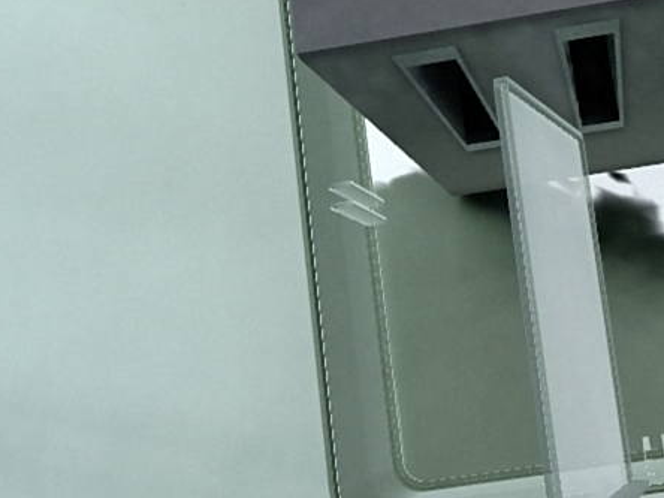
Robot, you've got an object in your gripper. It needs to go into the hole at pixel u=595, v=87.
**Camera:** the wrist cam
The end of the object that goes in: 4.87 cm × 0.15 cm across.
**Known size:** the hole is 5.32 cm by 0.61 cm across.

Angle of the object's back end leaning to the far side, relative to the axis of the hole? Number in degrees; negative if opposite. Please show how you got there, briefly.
If it were straight, the object would be seen about 78° from end-on
It's seen about 79° from end-on
Its back end leans 79 - 78 = 1° to the far side, so its leading end points to the near side
Answer: 1
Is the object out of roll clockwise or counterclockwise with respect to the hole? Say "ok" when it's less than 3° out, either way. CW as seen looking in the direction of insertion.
Counterclockwise
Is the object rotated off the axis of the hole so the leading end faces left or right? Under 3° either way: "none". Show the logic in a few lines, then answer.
Leading end at (543, 109)
30 mm back along its center line: (574, 330)
If it were straight, that would be at (577, 329)
The difference has a component of 3.2 px left
At about 7.58 px/mm, that's 3.2 / 7.58 = 0.4 mm
Its back end leans asin(0.4 / 30) = 1° that way, so its leading end points right
Answer: none
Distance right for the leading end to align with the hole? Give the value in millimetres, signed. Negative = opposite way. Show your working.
Leading end at (543, 109), hole at (595, 87)
Gap along the axis ≈ 2.0 mm
Pushed straight in, it lands at (541, 95)
Its miss has a component of 54.7 px left
Scale that way ≈ 7.24 px/mm
Offset = 54.7 / 7.24 = 7.6 mm
Answer: 7.6
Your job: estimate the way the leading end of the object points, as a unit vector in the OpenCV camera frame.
[-0.12, -0.96, 0.24]
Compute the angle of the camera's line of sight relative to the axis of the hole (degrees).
77
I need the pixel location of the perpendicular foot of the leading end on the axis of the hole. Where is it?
(597, 101)
